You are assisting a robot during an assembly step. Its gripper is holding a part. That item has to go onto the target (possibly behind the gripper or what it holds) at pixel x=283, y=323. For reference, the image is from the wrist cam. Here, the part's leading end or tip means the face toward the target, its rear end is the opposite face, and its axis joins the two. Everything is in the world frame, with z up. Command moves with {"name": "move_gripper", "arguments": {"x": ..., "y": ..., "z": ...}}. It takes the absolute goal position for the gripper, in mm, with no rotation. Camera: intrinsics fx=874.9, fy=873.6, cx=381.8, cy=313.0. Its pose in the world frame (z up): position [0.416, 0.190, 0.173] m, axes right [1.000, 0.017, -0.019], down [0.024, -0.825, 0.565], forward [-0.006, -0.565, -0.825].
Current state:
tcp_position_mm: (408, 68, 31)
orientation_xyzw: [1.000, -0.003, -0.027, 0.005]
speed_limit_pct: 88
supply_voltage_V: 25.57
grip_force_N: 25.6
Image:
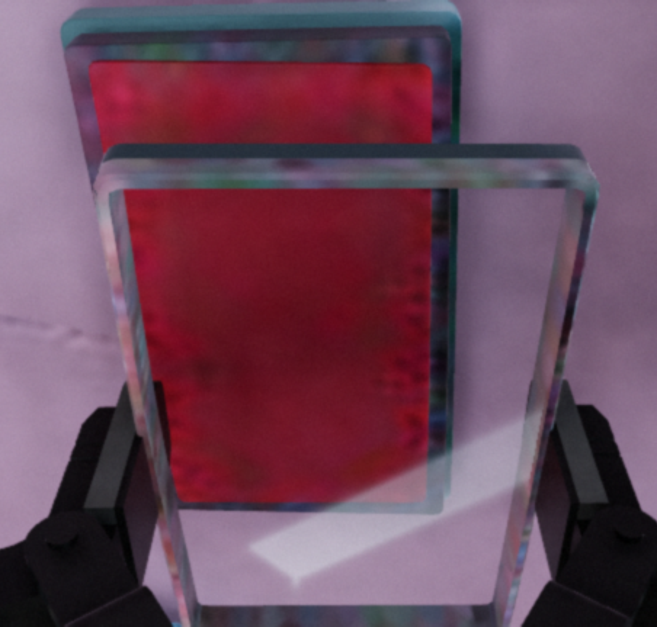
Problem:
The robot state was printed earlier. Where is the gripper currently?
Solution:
(408, 68, 31)
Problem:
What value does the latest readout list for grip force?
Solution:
25.6 N
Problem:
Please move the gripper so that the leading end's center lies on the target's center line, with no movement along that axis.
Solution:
{"name": "move_gripper", "arguments": {"x": 393, "y": 77, "z": 31}}
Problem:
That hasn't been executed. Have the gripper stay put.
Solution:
{"name": "move_gripper", "arguments": {"x": 408, "y": 68, "z": 31}}
